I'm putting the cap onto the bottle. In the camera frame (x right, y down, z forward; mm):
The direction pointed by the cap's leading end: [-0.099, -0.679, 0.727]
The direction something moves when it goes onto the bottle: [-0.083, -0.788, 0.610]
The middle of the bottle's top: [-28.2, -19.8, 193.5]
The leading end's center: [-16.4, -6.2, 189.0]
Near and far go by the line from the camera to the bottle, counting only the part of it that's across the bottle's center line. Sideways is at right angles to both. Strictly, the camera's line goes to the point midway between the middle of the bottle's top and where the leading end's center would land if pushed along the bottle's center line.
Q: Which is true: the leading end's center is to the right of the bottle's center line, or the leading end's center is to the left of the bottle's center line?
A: right

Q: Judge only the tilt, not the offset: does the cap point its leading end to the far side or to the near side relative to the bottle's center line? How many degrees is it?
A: far side, 9°

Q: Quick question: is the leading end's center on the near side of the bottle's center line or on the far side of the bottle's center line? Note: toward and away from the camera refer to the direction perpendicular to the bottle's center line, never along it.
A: far side
